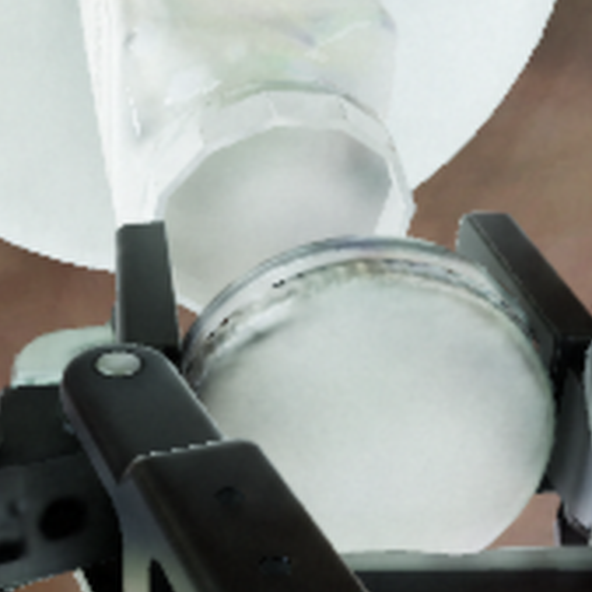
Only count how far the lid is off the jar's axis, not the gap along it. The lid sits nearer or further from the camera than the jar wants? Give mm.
Nearer, 3.0 mm.
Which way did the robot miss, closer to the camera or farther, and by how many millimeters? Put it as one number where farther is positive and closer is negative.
-3.0 mm
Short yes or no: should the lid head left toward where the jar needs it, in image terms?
Yes
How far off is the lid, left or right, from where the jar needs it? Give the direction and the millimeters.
1.7 mm right
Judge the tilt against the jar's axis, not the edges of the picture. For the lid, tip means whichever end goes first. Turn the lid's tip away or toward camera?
toward
